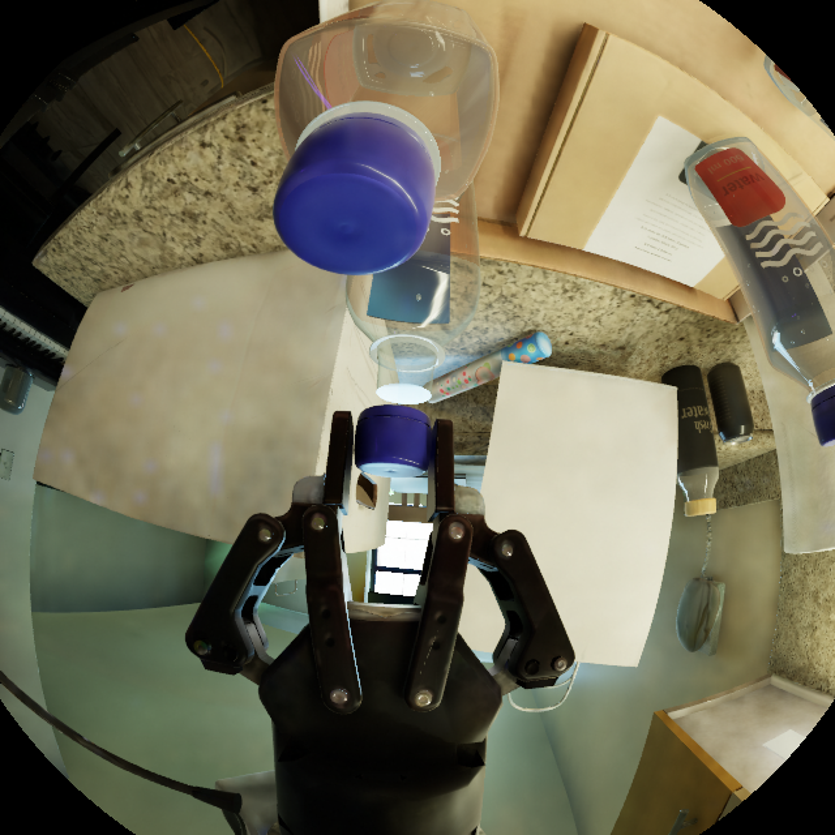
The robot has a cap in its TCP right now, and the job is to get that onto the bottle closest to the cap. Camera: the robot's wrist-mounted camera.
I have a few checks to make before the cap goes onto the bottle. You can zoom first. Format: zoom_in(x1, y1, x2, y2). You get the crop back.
zoom_in(340, 370, 490, 520)
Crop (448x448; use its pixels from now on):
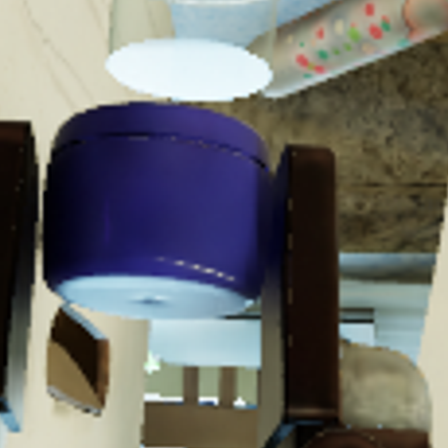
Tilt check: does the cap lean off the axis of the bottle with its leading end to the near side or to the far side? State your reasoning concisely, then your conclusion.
If it were straight, the cap would be seen about 72° from end-on
It's seen about 68° from end-on
Its tail end leans 72 - 68 = 4° to the near side, so its leading end points to the far side
Answer: Far side
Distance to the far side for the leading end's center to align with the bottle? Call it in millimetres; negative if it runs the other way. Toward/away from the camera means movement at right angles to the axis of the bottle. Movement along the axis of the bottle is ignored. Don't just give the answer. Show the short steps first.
Leading end at (162, 143), bottle at (188, 72)
Gap along the axis ≈ 9.7 mm
Pushed straight on, it lands at (167, 78)
Its miss has a component of 8.3 px to the far side
Scale that way ≈ 2.61 px/mm
Offset = 8.3 / 2.61 = 3.2 mm
Answer: -3.2
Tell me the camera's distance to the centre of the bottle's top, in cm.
14.4 cm
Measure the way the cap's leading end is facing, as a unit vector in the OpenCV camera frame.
[0.05, -0.93, 0.37]
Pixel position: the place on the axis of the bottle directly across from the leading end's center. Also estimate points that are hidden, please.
(183, 138)
